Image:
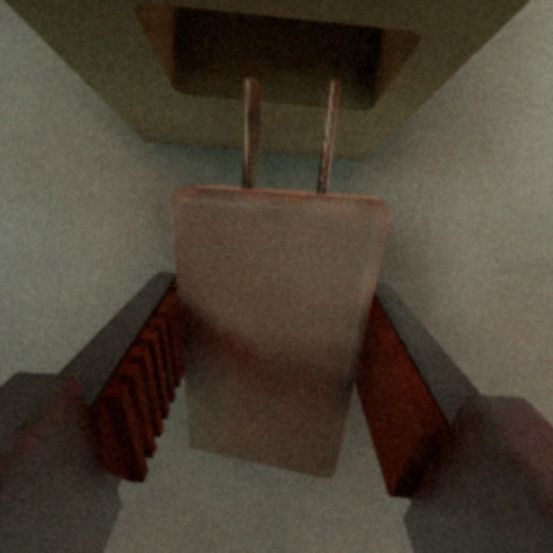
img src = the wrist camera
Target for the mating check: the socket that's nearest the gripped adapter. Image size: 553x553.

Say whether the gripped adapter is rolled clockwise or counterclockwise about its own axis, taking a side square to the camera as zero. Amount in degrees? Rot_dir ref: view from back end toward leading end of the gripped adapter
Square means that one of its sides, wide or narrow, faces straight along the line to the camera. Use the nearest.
counterclockwise, 10°

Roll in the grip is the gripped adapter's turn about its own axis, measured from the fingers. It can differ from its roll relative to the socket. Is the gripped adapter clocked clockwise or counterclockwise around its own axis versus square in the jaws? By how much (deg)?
counterclockwise, 12°

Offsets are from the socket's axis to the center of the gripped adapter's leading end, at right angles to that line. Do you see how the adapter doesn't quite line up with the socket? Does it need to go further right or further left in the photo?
It needs to go further left.

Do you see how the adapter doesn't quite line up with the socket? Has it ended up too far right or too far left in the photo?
It's ended up too far right.

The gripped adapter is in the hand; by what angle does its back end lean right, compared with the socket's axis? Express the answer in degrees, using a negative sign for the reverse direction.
1

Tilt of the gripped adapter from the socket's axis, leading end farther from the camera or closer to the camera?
closer

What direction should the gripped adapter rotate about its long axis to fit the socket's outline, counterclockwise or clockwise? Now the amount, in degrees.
clockwise, 13°

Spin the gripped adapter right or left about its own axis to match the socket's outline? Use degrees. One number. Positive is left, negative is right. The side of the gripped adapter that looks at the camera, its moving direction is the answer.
-13

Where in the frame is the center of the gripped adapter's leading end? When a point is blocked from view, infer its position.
(293, 81)

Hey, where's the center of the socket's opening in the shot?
(276, 69)

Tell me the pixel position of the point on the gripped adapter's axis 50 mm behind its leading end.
(272, 366)

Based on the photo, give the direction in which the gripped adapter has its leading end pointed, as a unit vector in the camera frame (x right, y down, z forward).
[0.06, -0.88, -0.47]

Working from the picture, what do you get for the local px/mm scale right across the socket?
6.7

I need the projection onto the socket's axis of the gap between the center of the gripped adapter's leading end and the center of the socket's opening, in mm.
1 mm

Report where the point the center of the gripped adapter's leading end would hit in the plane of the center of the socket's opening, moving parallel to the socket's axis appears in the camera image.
(294, 71)

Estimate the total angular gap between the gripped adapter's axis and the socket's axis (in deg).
12°
